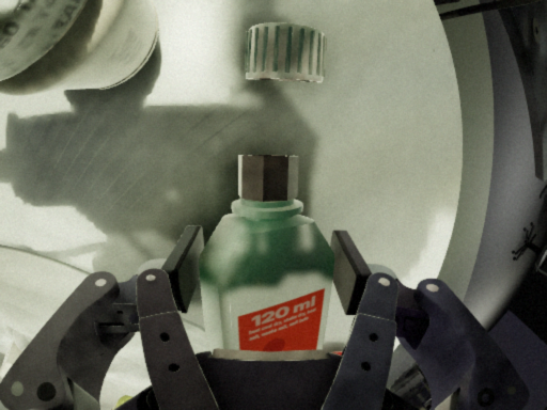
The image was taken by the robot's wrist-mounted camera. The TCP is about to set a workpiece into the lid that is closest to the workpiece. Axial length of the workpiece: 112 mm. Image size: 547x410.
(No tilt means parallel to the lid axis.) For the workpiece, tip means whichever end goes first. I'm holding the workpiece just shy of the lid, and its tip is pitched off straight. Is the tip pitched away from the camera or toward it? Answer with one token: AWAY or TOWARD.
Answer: AWAY
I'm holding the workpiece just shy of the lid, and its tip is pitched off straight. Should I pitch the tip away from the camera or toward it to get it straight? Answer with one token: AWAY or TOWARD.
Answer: TOWARD
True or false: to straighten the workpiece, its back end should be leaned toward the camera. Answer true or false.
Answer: false
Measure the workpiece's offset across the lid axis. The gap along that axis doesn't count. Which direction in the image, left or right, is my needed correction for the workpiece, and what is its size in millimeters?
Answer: Right, 4.9 mm
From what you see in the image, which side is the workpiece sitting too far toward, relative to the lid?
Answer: The left
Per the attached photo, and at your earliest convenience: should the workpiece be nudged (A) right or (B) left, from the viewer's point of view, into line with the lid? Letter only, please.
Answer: A
